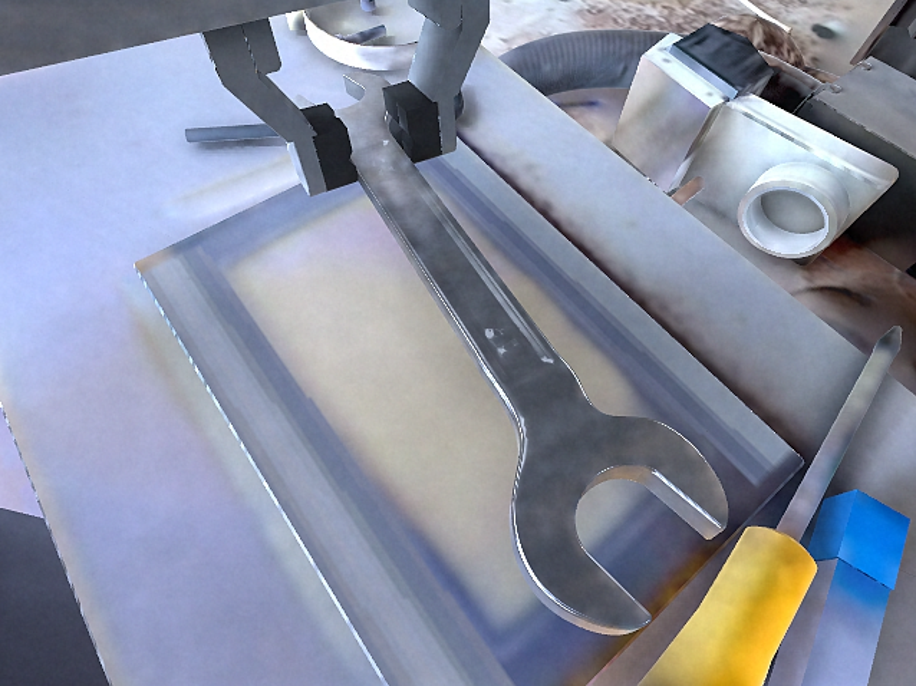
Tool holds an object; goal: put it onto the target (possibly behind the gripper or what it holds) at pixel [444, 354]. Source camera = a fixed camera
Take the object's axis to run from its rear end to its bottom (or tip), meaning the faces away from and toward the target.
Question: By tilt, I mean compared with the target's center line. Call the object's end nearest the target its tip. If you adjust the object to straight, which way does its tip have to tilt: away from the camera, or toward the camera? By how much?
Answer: Away from the camera, 8 degrees
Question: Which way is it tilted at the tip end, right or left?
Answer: right
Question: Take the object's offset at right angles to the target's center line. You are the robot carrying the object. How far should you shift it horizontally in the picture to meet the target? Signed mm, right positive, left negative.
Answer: +2.0 mm
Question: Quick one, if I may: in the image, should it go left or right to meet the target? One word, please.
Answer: right
